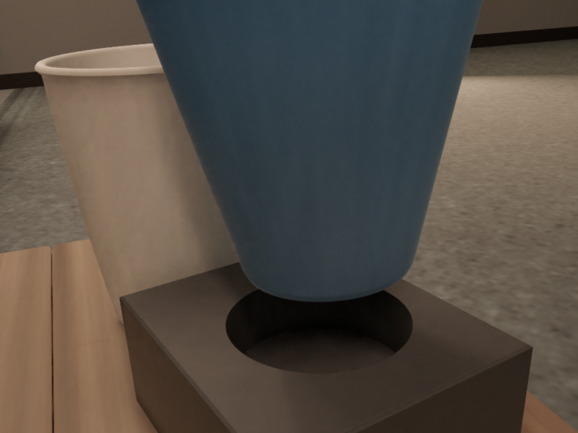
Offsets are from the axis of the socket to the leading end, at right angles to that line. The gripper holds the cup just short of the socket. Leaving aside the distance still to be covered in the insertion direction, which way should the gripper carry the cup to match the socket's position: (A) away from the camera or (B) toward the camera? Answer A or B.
A
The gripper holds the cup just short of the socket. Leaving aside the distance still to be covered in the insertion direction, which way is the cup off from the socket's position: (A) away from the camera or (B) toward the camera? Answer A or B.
B
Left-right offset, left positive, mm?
-2.7 mm
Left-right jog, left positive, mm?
2.7 mm
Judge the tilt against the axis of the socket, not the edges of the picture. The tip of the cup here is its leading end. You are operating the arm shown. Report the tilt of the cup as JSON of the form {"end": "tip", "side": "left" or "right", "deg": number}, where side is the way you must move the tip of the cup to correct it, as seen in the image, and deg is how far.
{"end": "tip", "side": "left", "deg": 3}
